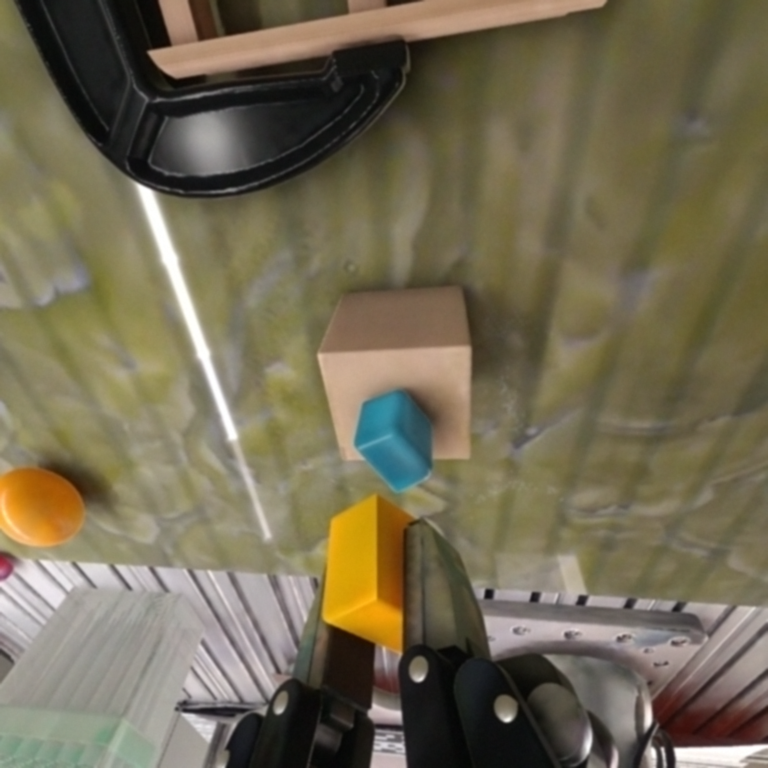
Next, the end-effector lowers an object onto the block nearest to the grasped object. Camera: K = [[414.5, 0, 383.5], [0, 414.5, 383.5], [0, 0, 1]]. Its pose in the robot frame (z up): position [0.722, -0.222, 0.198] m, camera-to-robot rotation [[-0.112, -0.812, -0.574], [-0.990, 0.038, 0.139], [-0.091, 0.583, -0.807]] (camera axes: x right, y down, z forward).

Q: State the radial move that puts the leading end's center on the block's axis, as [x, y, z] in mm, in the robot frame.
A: [-1.6, -0.3, 0.0]

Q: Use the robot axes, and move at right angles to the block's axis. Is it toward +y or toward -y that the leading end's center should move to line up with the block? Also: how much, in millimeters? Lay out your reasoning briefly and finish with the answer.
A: Move to the right ≈ 0.6 mm, along [-0.16, -0.99, 0.00]
Move further from the camera ≈ 1.6 mm, along [-0.99, 0.16, 0.00]
y: 0.6 × -0.99 + 1.6 × 0.16 = -0.3 mm
Final answer: 0.3 mm -y

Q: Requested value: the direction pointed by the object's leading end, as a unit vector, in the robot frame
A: [0.06, 0.10, -0.99]

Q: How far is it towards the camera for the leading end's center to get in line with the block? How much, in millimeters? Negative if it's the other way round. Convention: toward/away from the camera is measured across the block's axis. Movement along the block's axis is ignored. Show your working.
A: Leading end at (388, 525), block at (396, 465)
Gap along the axis ≈ 27.6 mm
Pushed straight on, it lands at (394, 462)
Its miss has a component of 2.9 px nearer to the camera
Scale that way ≈ 1.86 px/mm
Offset = 2.9 / 1.86 = 1.6 mm
Final answer: -1.6

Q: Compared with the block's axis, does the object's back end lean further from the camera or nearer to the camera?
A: Further

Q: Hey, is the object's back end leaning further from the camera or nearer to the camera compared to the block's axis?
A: Further

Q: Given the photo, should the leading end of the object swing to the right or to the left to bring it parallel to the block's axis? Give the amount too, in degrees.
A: 6° right

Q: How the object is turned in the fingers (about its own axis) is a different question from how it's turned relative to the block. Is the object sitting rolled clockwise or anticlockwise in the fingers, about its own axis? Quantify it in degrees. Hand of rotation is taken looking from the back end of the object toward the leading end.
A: 6° anticlockwise

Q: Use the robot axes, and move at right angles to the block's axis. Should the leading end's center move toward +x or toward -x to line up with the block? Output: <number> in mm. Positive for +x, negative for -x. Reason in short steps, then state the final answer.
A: Move to the right ≈ 0.6 mm, along [-0.16, -0.99, 0.00]
Move further from the camera ≈ 1.6 mm, along [-0.99, 0.16, 0.00]
x: 0.6 × -0.16 + 1.6 × -0.99 = -1.7 mm
Final answer: -1.7

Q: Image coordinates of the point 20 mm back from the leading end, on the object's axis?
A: (390, 588)

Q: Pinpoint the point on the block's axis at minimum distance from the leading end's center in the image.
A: (390, 528)

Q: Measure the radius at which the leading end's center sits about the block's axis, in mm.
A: 1.7
